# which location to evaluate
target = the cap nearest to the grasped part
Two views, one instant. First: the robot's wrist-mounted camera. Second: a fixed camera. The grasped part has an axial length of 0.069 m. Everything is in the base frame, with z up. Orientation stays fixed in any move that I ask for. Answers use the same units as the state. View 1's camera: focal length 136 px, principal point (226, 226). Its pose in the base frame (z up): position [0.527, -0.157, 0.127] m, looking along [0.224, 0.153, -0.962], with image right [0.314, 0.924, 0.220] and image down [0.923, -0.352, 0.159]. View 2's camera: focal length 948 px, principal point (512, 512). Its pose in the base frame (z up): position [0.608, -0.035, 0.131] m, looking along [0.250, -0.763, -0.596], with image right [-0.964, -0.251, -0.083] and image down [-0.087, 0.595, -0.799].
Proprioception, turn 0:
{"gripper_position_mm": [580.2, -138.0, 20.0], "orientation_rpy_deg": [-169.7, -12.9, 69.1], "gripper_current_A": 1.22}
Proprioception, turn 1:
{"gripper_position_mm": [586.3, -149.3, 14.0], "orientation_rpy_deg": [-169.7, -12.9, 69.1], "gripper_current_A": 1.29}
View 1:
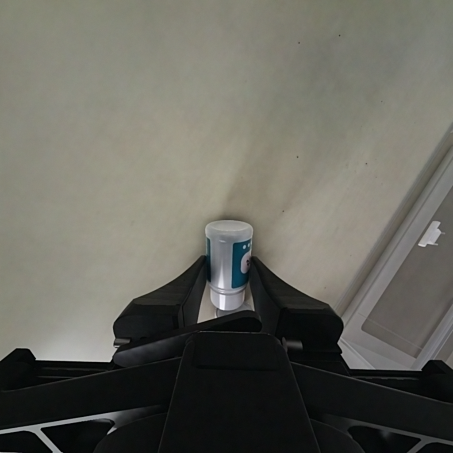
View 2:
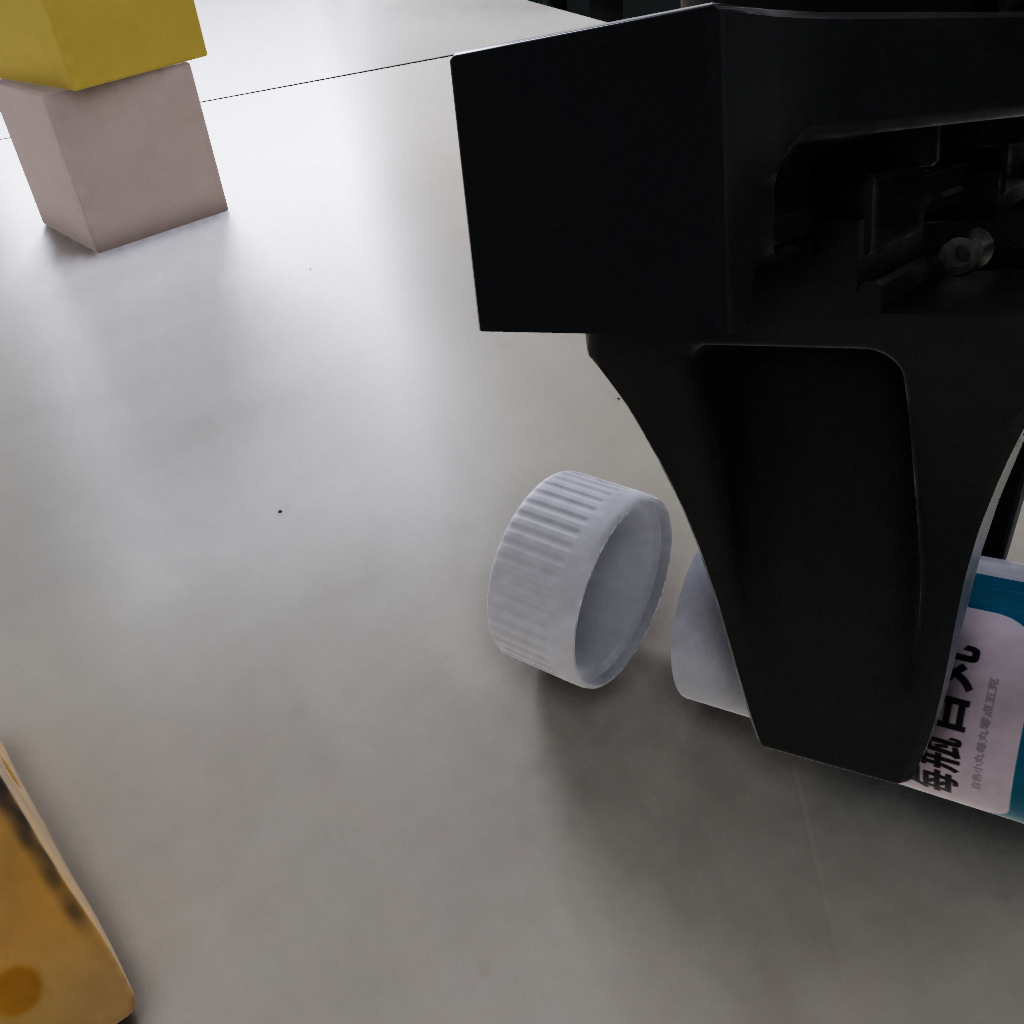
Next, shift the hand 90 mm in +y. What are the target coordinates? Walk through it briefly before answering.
Now at [586.3, -149.3, 14.0]
Move by [0.0, 90.0, 0.0]
x: 586.3 + 0.0 = 586.3
y: -149.3 + 90.0 = -59.3
z: 14.0 + 0.0 = 14.0
So: [586.3, -59.3, 14.0]
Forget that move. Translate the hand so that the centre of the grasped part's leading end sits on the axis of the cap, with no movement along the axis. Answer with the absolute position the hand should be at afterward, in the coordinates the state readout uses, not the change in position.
[588.4, -143.6, 17.2]
